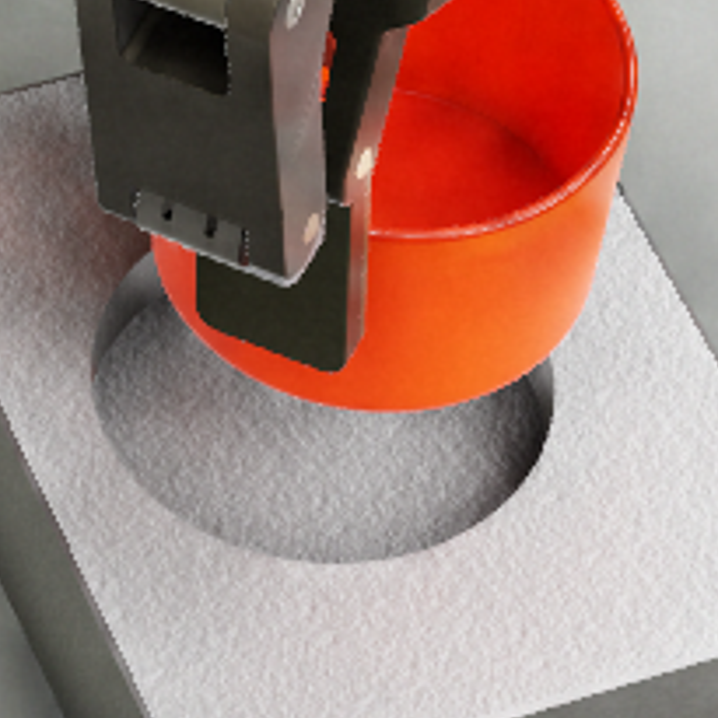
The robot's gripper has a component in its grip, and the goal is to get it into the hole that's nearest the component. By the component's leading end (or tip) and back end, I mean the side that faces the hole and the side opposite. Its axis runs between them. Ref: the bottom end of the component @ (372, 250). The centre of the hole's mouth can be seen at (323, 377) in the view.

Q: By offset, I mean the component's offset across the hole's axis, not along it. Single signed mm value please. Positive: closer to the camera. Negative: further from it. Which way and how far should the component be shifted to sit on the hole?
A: 11
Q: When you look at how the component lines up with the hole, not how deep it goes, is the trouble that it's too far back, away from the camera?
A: Yes
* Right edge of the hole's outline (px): (554, 406)
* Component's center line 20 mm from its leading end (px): (384, 152)
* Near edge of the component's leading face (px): (352, 417)
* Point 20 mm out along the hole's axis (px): (334, 285)
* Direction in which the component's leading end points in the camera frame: [-0.08, 0.64, 0.76]
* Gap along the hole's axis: 16 mm
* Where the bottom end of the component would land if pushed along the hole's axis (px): (363, 321)
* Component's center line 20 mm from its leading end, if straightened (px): (384, 155)
